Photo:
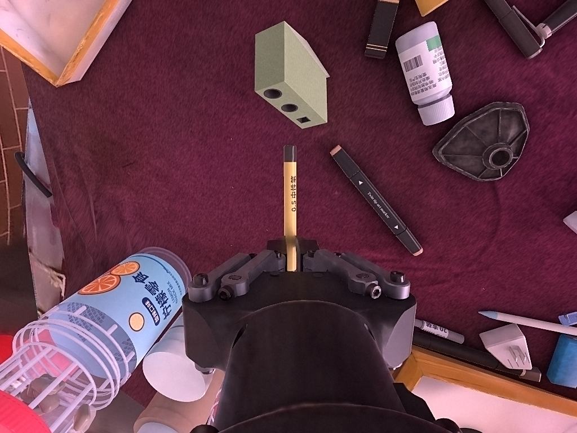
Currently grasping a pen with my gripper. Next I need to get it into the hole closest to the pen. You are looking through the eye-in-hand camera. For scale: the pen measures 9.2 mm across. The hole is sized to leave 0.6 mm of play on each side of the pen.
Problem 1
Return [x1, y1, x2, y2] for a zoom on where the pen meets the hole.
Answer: [220, 60, 360, 200]
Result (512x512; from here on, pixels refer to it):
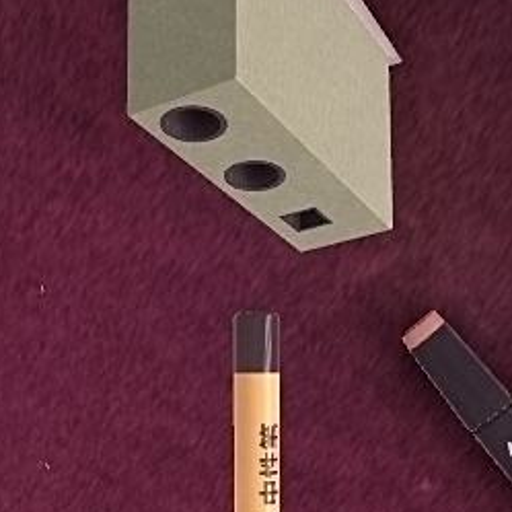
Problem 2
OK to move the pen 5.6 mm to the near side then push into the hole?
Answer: Not yet. That move goes the wrong way. Tilt the pen's back end 18.1 degrees to the near side, pivoting on its leading end. Shift the pen 5.6 mm to the far side. Then guide it straight in.
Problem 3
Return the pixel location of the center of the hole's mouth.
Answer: (254, 176)
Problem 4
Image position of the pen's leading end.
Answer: (256, 312)
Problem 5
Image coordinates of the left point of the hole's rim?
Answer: (229, 176)
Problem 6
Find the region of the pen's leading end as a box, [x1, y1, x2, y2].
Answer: [234, 310, 279, 313]
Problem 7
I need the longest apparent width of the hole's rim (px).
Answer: 50 px
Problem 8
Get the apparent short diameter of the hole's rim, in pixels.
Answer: 25 px
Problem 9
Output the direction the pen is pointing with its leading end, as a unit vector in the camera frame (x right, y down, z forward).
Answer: [0.00, -0.99, -0.17]
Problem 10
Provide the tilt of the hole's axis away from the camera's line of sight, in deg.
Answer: 62.0 degrees
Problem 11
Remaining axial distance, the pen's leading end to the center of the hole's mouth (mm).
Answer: 31.9 mm
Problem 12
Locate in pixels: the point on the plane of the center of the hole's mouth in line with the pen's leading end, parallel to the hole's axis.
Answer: (255, 162)
